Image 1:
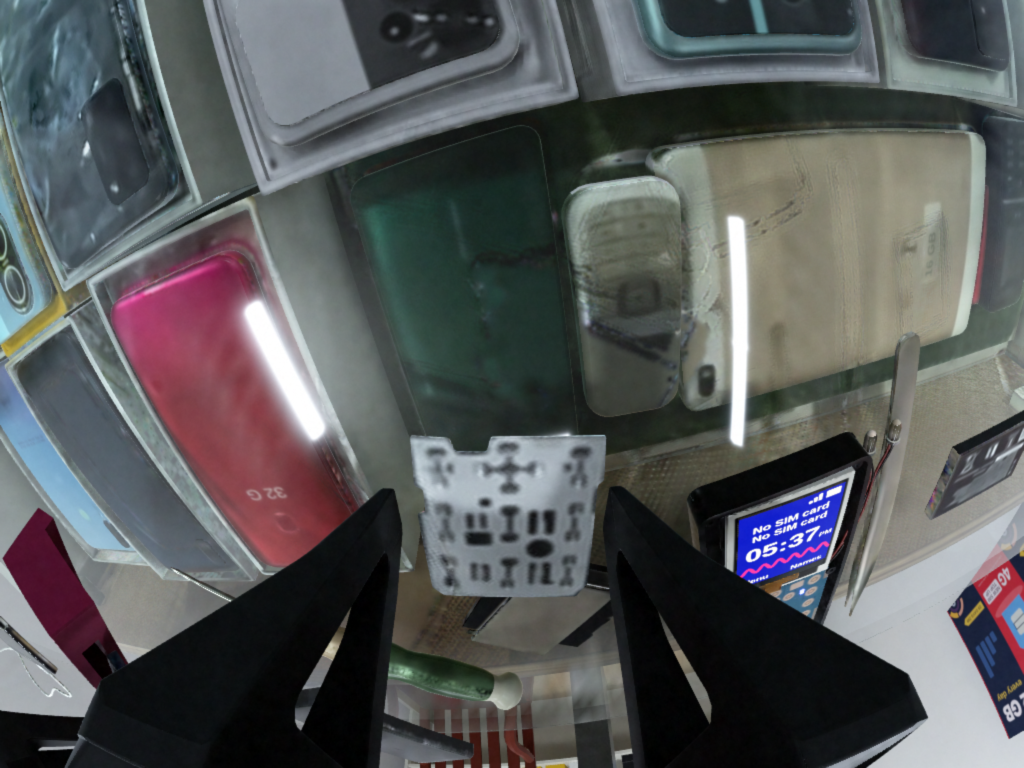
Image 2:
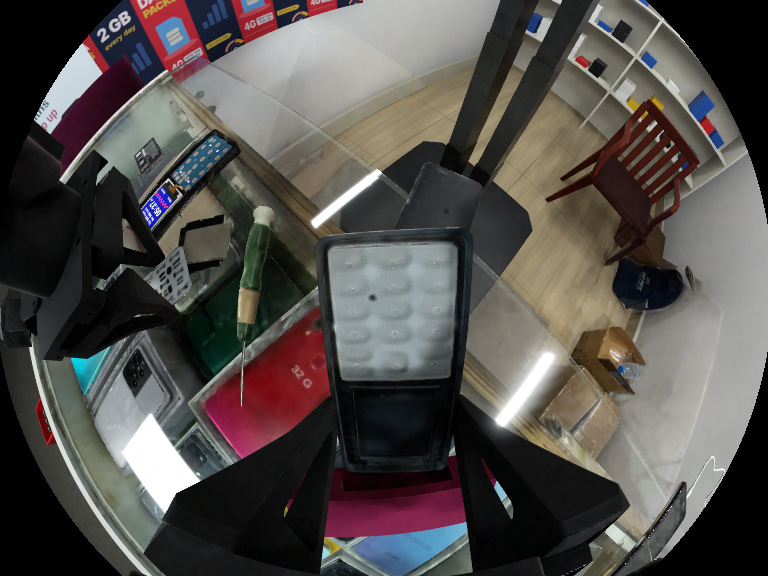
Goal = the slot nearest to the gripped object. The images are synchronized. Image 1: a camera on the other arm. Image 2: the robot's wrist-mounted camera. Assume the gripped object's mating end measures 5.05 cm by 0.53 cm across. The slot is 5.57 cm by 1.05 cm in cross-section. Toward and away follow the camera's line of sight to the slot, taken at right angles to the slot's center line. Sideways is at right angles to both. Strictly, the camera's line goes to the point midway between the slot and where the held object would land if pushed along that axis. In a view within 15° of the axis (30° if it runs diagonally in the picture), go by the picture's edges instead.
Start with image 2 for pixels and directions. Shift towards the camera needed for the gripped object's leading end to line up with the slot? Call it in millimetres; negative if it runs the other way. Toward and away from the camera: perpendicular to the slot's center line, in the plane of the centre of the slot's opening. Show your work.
Image 2: leading end at (394, 469), slot at (396, 480)
Image 1: leading end at (116, 670), slot at (104, 666)
Let g be the gap along the axis, d the offset away from image 2's camera, and s the offset to the right in image 2
s ≈ -0.7 mm
In image 2 it looks 6.0 mm out along the axis: 0.64 g + 0.77 d = 6.0
In image 1 it looks 4.6 mm out along the axis: 0.93 g + 0.04 d + 0.36 s = 4.6
Solving: g = 5.1 mm, d = 3.6 mm
So: 3.6

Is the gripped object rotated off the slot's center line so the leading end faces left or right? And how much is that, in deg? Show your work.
Leading end at (394, 469)
50 mm back along its center line: (394, 396)
If it were straight, that would be at (391, 388)
The difference has a component of 2.2 px right
At about 2.5 px/mm, that's 2.2 / 2.5 = 0.9 mm
Its back end leans asin(0.9 / 50) = 1° that way, so its leading end points left
So: 1° left

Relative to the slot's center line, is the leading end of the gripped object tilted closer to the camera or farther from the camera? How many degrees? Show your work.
If it were straight, the gripped object would be seen about 42° from end-on
It's seen about 35° from end-on
Its back end leans 42 - 35 = 7° closer to the camera, so its leading end points farther from the camera
So: 7° farther

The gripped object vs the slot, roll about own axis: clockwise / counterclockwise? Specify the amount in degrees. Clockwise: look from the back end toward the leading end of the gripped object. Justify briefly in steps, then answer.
Across its leading end, its midline runs from (347, 468) to (442, 466)
Matched to the slot, that would run from (346, 472) to (441, 462)
So it's rolled about 6° clockwise
So: 6° clockwise
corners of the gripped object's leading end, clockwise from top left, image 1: (104, 653), (114, 648), (126, 683), (118, 688)
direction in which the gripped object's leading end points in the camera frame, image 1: [-0.78, -0.60, 0.19]
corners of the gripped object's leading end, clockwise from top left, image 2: (347, 464), (441, 462), (443, 470), (346, 472)
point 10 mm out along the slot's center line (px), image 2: (396, 467)
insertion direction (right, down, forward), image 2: [0.05, 0.99, 0.16]
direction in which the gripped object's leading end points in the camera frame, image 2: [0.03, 0.96, 0.27]
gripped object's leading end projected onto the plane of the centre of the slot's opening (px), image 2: (395, 475)
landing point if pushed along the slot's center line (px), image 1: (109, 661)
